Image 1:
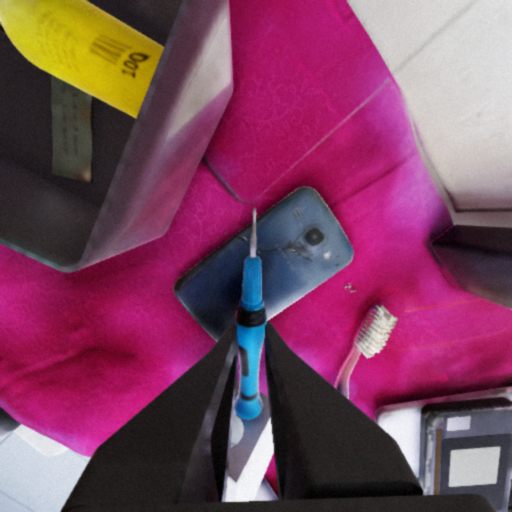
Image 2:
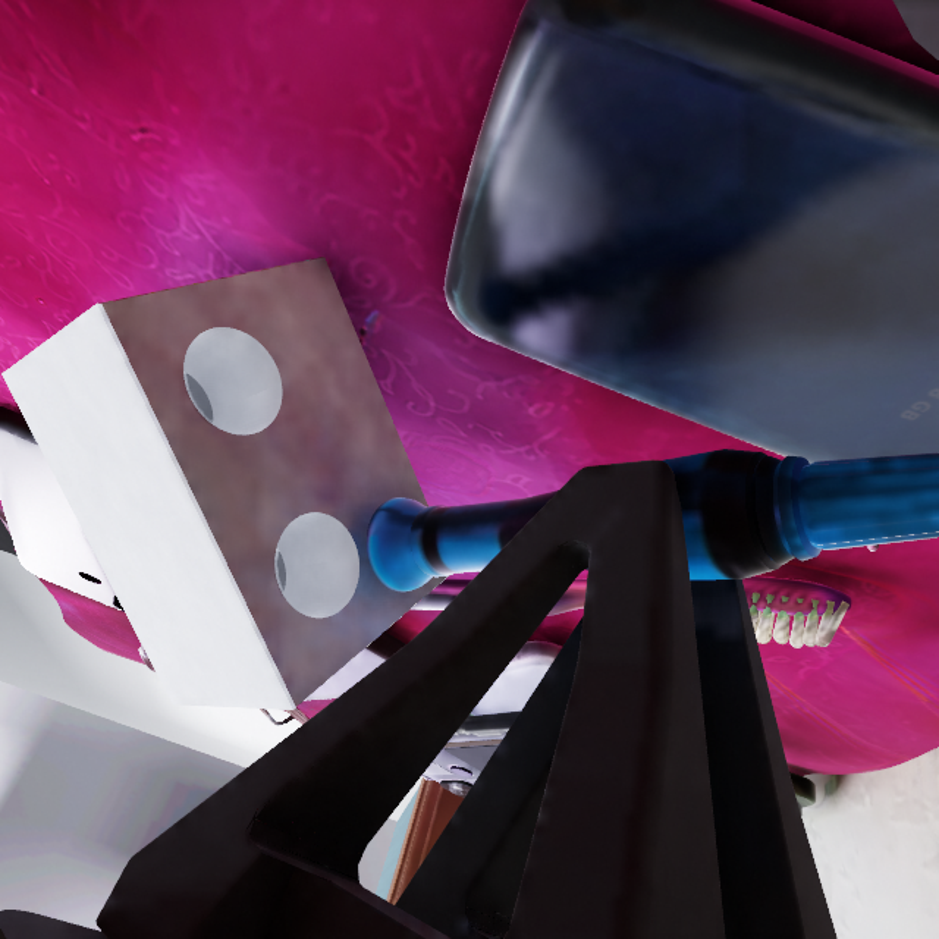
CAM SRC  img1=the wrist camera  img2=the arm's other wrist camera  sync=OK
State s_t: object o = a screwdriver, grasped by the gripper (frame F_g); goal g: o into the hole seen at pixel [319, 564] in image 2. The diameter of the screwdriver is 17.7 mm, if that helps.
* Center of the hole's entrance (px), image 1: [227, 429]
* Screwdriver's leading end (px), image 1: [248, 405]
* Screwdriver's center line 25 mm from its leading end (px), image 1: [249, 373]
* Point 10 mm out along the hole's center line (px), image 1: [227, 416]
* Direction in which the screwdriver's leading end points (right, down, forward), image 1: [-0.03, 0.96, 0.28]
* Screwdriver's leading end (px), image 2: [399, 544]
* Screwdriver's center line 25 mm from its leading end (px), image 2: [503, 535]
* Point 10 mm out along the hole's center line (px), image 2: [357, 558]
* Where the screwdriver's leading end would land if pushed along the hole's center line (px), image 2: [383, 547]
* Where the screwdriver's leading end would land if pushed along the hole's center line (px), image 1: [248, 411]
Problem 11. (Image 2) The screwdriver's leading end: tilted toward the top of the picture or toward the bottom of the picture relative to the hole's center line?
Up
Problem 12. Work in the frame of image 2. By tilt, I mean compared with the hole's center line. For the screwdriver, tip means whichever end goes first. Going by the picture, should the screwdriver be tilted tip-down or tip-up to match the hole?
tip-down
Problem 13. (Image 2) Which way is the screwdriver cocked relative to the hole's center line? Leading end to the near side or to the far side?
Far side
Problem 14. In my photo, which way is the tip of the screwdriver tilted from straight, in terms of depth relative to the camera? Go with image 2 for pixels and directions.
Away from the camera
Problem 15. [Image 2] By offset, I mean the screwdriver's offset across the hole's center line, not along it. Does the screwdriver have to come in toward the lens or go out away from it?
in
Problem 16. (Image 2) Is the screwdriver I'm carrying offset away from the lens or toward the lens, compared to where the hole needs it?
It's offset away from the lens.
